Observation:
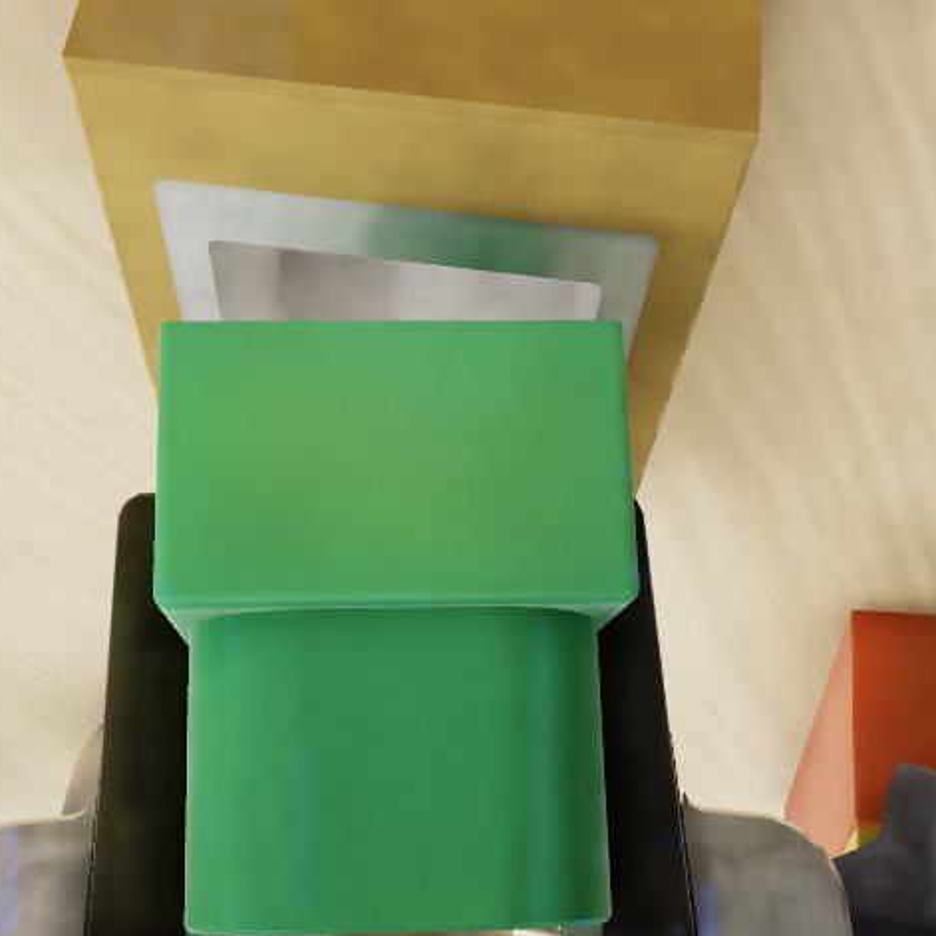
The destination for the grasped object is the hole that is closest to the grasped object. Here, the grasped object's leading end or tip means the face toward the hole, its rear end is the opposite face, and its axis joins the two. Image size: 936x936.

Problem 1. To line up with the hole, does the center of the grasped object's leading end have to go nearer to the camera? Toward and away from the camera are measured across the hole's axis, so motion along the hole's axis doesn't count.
No

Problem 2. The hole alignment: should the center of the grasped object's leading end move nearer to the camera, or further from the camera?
Further

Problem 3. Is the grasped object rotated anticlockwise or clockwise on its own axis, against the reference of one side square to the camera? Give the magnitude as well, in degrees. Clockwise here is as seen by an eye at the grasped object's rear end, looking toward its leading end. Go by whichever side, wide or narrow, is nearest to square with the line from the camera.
Clockwise, 2°

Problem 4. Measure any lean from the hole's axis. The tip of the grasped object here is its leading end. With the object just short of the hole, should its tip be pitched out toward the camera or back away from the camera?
Back away from the camera

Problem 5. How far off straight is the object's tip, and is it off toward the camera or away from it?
13°, toward the camera

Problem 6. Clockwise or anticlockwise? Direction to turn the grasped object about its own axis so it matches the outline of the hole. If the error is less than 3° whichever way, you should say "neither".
neither

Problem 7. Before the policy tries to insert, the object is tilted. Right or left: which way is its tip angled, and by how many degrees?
Left, 9 degrees

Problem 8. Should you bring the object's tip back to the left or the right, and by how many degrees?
The right, 9°
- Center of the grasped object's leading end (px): [382, 447]
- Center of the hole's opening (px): [399, 449]
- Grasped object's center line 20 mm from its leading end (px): [386, 677]
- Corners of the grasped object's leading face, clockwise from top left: [157, 321], [625, 319], [518, 523], [231, 527]
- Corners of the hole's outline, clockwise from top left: [206, 238], [602, 284], [531, 593], [263, 561]
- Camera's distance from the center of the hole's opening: 14.9 cm
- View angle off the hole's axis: 61°
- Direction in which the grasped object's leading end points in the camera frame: [-0.02, -0.97, 0.25]
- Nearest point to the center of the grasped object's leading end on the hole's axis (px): [386, 542]
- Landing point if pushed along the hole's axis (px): [398, 346]
